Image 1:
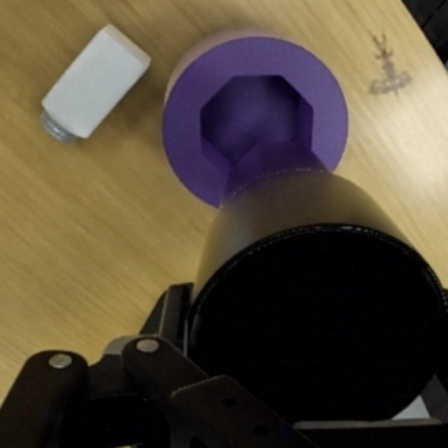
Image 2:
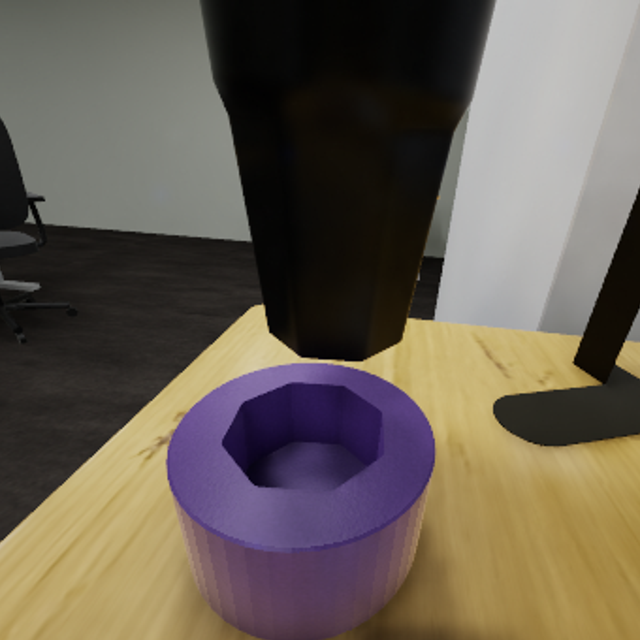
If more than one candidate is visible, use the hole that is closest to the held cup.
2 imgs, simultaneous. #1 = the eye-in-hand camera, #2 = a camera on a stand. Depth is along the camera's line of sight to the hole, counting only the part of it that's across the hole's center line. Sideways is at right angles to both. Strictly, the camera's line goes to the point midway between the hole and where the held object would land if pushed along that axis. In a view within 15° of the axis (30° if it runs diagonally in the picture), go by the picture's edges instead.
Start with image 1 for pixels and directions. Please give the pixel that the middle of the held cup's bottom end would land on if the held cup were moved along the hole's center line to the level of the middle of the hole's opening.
(269, 164)

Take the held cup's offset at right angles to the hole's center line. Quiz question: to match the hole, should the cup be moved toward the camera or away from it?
Toward it

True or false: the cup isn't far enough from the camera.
False

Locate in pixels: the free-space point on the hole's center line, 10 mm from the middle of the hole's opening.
(259, 136)

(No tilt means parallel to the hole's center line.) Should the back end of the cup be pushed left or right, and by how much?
Right, 2°

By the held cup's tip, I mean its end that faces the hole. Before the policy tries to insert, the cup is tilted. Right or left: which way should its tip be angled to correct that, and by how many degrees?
Left, 2 degrees

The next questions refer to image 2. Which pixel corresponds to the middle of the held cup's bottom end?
(337, 324)

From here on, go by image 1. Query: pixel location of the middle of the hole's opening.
(257, 130)

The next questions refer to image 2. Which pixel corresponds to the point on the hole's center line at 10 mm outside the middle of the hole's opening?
(307, 406)

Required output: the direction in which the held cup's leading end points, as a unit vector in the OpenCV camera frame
[-0.06, 0.84, 0.54]

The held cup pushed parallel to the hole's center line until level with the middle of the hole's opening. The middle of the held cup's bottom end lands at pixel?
(334, 399)

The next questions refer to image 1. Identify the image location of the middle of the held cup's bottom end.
(280, 191)

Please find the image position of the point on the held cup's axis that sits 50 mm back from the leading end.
(291, 233)

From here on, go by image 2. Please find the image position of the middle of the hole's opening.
(307, 426)

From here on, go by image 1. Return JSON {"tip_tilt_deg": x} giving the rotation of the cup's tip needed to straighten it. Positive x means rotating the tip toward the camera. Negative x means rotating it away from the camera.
{"tip_tilt_deg": 5}
